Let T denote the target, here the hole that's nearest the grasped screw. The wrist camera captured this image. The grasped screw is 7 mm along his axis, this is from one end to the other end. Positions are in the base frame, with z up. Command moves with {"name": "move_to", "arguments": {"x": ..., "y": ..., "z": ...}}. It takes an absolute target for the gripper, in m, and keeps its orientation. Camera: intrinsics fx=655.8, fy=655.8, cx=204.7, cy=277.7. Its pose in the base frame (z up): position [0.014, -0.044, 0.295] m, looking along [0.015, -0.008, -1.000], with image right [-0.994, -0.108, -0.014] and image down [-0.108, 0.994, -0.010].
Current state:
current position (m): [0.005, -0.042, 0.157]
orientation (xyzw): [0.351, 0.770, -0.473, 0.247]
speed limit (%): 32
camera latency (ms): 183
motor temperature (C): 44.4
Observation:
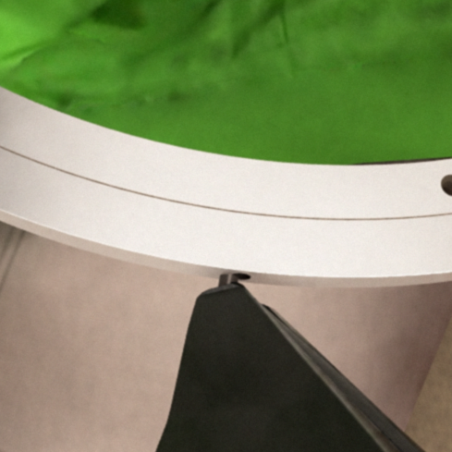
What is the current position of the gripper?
[0.005, -0.042, 0.157]

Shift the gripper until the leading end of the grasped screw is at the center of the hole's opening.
{"name": "move_to", "arguments": {"x": 0.002, "y": -0.043, "z": 0.155}}

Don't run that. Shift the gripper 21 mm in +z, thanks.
{"name": "move_to", "arguments": {"x": 0.005, "y": -0.042, "z": 0.178}}
